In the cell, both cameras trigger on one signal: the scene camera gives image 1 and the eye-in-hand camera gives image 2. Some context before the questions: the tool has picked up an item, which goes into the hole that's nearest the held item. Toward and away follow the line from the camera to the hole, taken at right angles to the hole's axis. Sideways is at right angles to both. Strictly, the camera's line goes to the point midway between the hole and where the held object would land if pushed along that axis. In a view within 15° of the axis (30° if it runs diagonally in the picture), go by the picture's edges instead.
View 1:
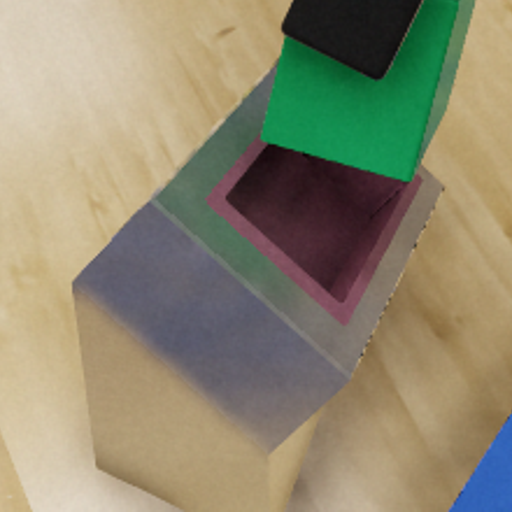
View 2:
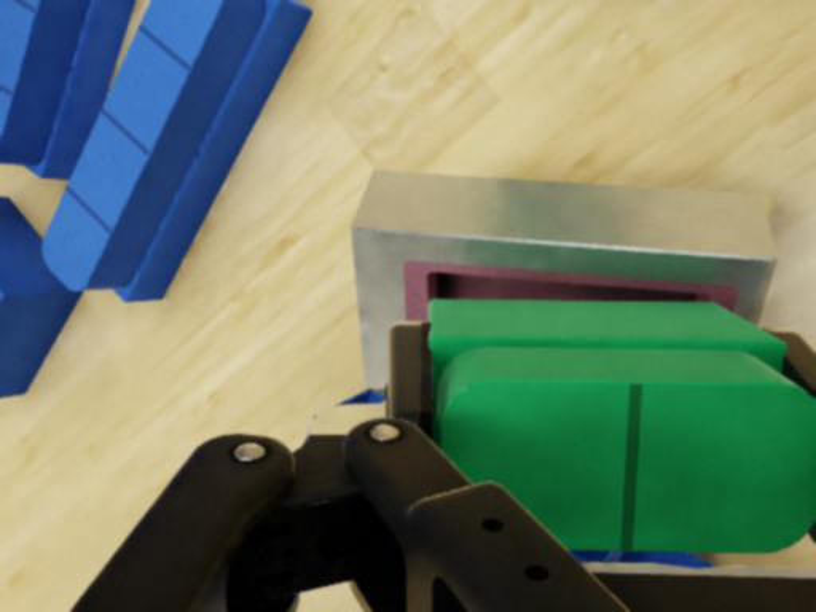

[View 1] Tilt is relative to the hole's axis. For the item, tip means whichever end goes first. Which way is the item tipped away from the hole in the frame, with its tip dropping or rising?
dropping
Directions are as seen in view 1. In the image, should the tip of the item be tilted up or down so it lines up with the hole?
up
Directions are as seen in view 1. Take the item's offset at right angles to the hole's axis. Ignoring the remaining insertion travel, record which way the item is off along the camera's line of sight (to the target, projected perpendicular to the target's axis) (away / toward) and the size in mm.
Away, 2.1 mm
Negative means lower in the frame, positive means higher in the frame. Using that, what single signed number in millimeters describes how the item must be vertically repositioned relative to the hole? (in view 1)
-4.6 mm
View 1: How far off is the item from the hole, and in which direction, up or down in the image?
4.6 mm up
